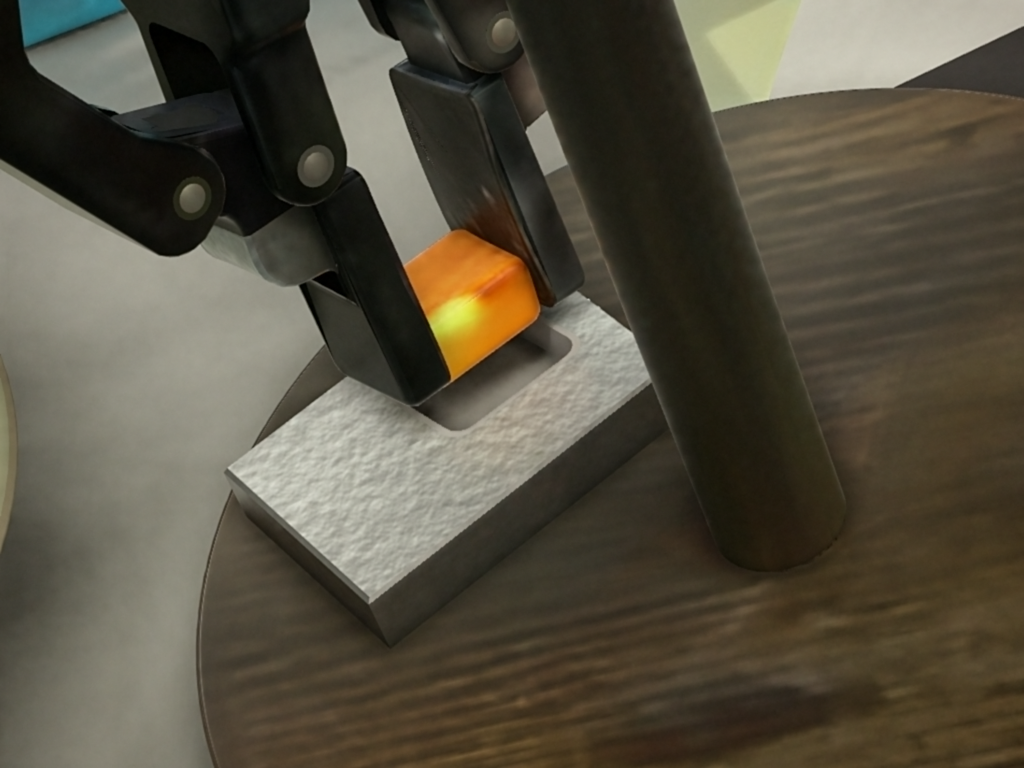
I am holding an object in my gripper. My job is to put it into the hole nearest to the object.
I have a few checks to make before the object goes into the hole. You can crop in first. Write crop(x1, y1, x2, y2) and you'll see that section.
crop(300, 160, 710, 570)
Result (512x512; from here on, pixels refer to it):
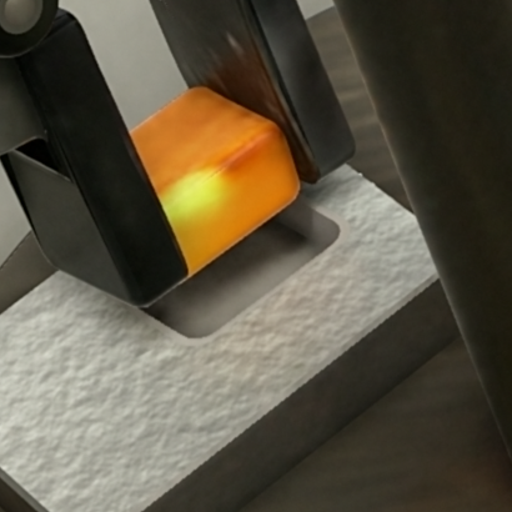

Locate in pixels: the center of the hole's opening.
[225, 258]

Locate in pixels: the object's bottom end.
[199, 225]

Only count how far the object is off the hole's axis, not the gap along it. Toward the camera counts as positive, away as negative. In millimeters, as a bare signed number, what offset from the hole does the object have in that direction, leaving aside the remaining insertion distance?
-4

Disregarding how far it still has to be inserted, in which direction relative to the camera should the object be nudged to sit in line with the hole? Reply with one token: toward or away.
toward

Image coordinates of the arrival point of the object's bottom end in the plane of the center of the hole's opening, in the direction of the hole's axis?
[206, 241]

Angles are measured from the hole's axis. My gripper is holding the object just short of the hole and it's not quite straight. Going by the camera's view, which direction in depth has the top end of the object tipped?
Away from the camera

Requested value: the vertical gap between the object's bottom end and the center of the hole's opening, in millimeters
3

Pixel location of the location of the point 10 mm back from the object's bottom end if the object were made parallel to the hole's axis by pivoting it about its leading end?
[175, 167]

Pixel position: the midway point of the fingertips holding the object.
[197, 210]

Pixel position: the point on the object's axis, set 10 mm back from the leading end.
[172, 164]

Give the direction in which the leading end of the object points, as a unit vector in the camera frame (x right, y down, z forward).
[0.30, 0.69, 0.66]
